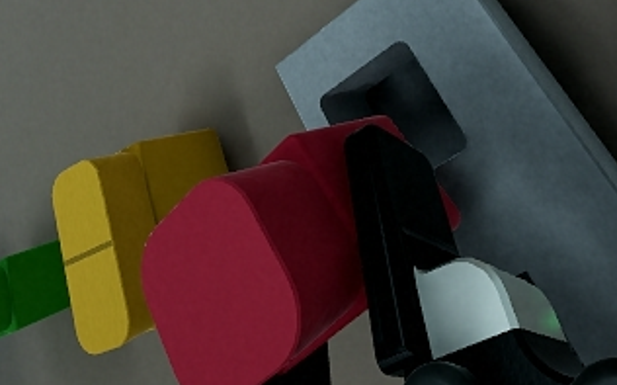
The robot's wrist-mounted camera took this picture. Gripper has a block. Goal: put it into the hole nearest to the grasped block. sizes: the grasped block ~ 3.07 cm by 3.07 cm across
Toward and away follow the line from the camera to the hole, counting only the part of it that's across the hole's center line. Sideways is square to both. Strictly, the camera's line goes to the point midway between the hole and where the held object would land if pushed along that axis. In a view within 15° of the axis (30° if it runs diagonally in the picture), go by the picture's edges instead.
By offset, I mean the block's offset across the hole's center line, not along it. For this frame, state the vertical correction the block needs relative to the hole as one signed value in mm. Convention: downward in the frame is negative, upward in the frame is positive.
+17 mm
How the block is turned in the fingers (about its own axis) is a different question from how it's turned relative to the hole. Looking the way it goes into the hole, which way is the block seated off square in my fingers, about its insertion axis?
Counterclockwise
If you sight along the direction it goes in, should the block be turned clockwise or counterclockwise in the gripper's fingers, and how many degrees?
Clockwise, 9.3 degrees
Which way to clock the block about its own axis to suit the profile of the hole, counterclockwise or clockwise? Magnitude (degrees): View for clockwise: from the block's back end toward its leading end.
Clockwise, 8.2°
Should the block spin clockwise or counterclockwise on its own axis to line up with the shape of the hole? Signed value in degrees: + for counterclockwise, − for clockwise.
-8.2
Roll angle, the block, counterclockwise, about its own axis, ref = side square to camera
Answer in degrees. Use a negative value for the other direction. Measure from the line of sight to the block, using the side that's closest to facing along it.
9.9
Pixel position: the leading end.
[378, 199]
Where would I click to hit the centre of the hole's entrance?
[387, 121]
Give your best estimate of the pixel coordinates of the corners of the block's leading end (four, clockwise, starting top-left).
[305, 183], [384, 109], [466, 219], [373, 292]
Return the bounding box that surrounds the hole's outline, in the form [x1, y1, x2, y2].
[316, 36, 472, 206]
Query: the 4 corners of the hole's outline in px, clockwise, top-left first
[316, 99], [403, 36], [472, 146], [371, 206]
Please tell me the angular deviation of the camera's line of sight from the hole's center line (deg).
24.6°
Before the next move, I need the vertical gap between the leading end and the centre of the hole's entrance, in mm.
11 mm
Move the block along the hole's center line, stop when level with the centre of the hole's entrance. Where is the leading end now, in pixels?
[395, 189]
